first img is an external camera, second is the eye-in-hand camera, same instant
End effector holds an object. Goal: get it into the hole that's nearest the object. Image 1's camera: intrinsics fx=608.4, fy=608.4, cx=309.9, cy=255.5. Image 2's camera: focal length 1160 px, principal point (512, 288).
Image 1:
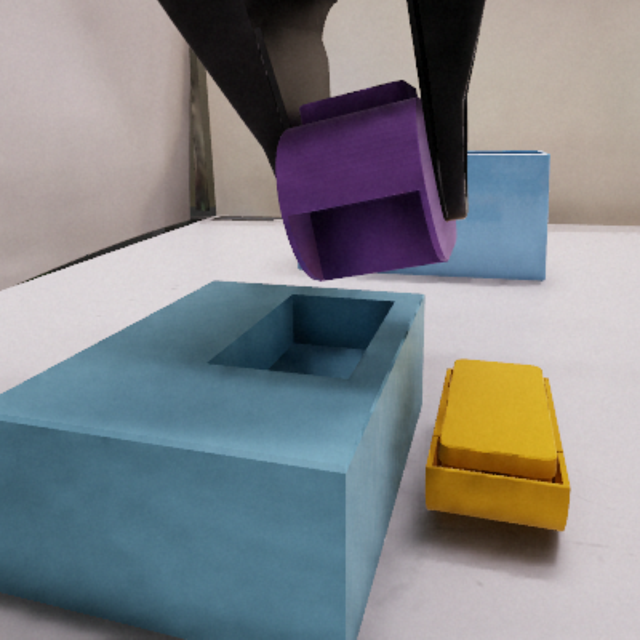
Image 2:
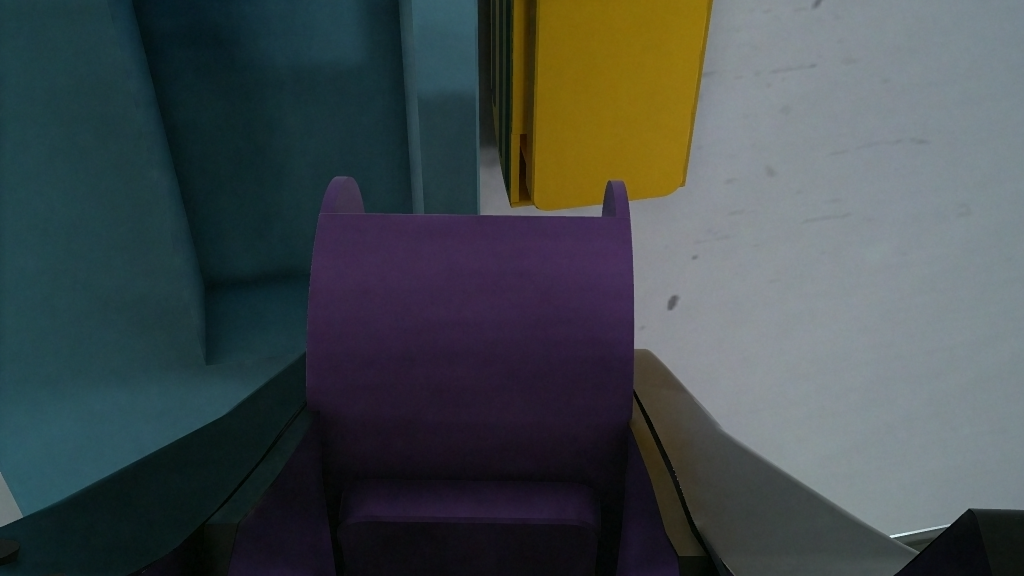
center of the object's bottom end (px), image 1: (391, 260)
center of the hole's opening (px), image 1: (314, 327)
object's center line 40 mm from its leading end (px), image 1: (361, 108)
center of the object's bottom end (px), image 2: (484, 306)
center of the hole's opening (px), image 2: (294, 189)
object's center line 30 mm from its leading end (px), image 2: (475, 492)
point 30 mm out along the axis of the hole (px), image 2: (309, 346)
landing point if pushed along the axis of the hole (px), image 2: (457, 198)
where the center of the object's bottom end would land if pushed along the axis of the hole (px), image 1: (390, 340)
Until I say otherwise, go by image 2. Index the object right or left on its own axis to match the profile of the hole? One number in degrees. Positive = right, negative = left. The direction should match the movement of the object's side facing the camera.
0
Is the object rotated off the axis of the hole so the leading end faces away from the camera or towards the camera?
away
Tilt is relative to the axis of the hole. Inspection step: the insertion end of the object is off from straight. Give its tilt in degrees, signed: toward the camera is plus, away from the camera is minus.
-2°
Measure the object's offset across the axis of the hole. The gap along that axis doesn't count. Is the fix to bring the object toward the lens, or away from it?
Toward the lens, 6.6 mm.
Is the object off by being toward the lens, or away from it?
Away from the lens, 6.6 mm.
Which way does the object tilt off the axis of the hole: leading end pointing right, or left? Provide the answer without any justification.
right
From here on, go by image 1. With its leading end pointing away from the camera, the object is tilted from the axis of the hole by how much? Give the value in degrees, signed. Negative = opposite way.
-4
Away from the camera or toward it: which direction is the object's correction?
Away from the camera.
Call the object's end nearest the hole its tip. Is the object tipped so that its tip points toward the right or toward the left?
Its tip points toward the right.
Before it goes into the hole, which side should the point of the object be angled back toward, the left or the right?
It should be angled back toward the left.
